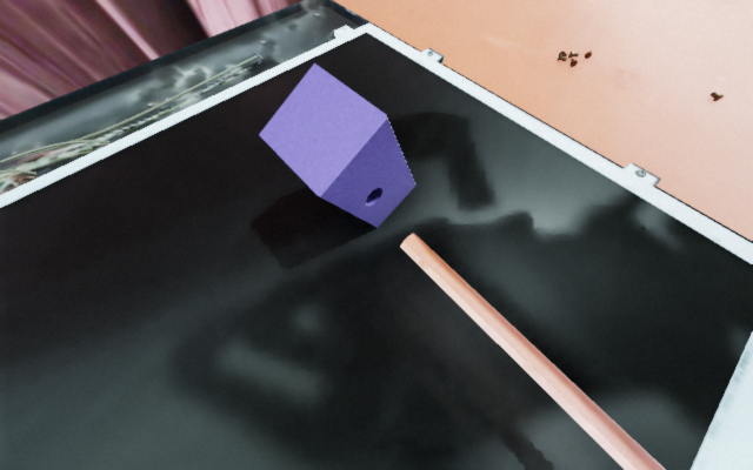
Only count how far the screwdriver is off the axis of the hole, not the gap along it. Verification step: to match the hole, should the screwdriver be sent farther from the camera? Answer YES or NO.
YES
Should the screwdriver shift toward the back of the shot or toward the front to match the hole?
Toward the back
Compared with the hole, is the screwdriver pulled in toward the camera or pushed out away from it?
Pulled in
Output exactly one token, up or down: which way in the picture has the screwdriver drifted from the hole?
down
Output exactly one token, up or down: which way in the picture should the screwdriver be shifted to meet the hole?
up
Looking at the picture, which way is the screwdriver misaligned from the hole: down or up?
Down
